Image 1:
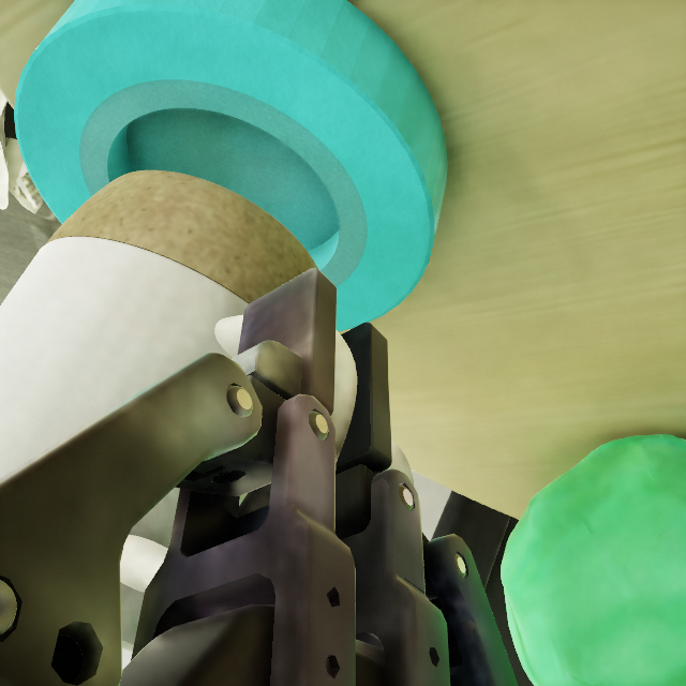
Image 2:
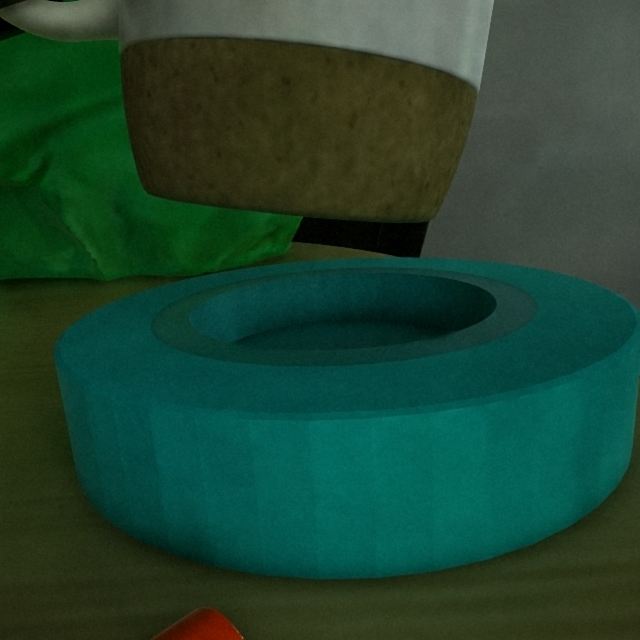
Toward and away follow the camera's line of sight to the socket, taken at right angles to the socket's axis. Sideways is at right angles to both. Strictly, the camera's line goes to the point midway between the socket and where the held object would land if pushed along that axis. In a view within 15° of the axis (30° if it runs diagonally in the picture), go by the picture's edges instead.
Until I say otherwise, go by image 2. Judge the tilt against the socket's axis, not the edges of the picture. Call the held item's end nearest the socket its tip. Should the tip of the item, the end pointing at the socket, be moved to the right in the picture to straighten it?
Yes

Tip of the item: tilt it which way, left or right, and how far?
9° to the right

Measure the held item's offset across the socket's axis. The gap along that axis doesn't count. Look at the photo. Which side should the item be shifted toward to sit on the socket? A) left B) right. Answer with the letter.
B

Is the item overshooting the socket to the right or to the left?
left

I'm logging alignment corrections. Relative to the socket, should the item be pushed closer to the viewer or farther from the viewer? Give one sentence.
It should be pushed farther from the viewer.

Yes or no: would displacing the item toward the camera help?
No

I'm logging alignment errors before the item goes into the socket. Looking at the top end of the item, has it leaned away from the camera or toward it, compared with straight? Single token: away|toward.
away

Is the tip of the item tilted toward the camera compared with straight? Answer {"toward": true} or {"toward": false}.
{"toward": true}
